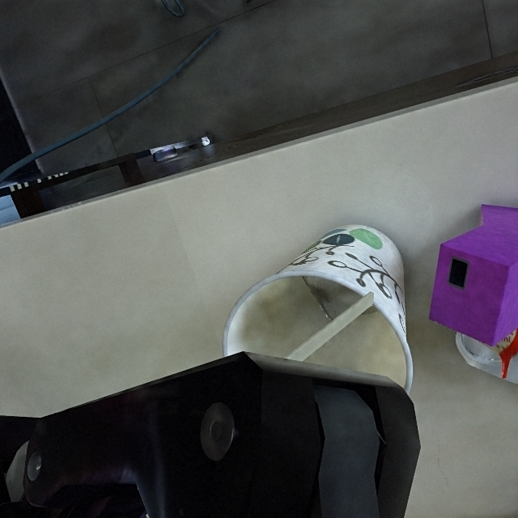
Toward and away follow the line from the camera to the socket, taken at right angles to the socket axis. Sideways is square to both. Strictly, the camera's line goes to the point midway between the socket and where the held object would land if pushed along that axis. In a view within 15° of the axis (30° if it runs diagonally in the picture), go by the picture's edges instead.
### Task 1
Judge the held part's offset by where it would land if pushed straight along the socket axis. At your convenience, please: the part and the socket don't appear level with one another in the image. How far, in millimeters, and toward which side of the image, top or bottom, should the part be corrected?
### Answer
Toward the bottom, 7.3 mm
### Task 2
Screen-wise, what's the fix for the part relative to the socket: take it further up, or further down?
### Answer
Take it further down on the screen.
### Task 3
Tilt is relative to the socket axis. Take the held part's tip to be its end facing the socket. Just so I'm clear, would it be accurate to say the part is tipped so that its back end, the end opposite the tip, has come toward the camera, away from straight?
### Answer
Yes
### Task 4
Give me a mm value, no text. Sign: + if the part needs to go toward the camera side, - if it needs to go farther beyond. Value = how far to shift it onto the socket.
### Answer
6.6
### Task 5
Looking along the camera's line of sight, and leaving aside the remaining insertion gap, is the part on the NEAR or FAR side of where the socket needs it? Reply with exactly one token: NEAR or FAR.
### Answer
FAR
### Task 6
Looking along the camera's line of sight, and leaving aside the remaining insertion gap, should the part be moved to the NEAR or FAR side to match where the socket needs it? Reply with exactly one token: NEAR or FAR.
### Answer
NEAR
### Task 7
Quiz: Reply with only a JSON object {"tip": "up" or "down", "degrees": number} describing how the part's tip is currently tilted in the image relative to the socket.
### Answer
{"tip": "up", "degrees": 7}
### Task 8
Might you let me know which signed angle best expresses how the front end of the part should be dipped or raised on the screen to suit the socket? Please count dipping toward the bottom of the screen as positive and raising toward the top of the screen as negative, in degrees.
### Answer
+7°
